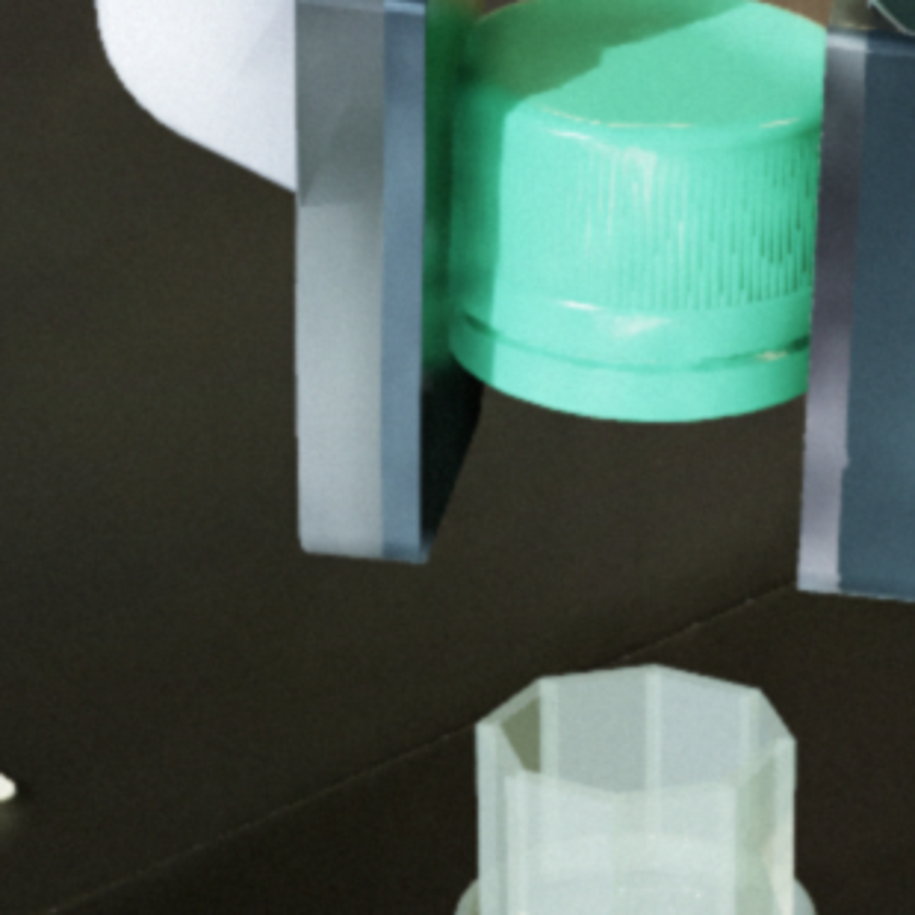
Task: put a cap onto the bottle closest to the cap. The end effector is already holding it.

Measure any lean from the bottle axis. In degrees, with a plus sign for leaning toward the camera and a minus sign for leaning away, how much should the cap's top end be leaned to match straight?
-4°
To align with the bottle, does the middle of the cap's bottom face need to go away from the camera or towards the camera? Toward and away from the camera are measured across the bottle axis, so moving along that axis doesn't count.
Away
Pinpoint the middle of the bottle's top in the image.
(635, 732)
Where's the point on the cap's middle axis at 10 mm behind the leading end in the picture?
(651, 184)
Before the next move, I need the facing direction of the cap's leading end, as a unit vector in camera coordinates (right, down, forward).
[-0.07, 0.87, 0.48]
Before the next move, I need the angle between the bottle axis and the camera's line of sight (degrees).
64
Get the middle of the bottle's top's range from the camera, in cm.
29.0 cm
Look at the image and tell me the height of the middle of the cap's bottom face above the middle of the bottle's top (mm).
29
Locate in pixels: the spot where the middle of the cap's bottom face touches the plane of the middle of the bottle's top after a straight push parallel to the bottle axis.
(647, 760)
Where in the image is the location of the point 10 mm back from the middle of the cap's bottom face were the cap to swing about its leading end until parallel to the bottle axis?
(647, 179)
